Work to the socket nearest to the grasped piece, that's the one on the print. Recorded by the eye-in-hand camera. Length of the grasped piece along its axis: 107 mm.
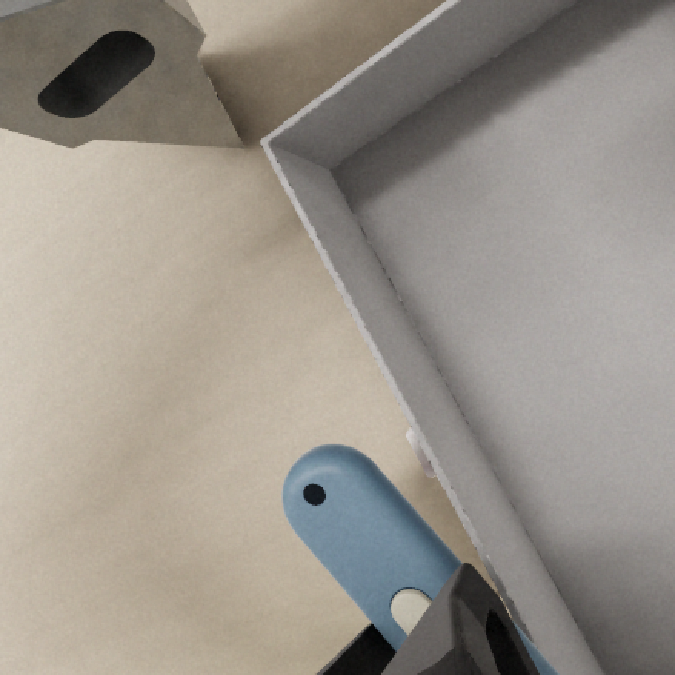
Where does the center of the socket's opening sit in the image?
(97, 77)

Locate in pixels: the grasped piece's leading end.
(300, 457)

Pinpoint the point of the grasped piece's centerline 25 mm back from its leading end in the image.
(358, 524)

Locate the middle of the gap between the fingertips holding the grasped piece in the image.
(435, 610)

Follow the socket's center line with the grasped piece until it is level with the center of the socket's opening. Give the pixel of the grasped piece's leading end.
(111, 103)

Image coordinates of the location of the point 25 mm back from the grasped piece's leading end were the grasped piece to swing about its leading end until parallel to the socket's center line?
(343, 537)

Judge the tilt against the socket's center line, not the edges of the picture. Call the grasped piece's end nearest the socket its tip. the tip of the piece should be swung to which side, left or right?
right

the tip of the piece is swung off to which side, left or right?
left

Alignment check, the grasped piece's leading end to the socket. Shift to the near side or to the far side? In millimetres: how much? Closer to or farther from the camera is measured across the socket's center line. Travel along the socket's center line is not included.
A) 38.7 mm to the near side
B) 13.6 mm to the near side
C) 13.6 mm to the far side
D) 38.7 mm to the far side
B

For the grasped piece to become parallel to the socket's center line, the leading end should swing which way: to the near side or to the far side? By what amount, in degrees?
2 deg to the far side

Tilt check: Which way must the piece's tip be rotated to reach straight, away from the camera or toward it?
The tip must be rotated 2° away from the camera.
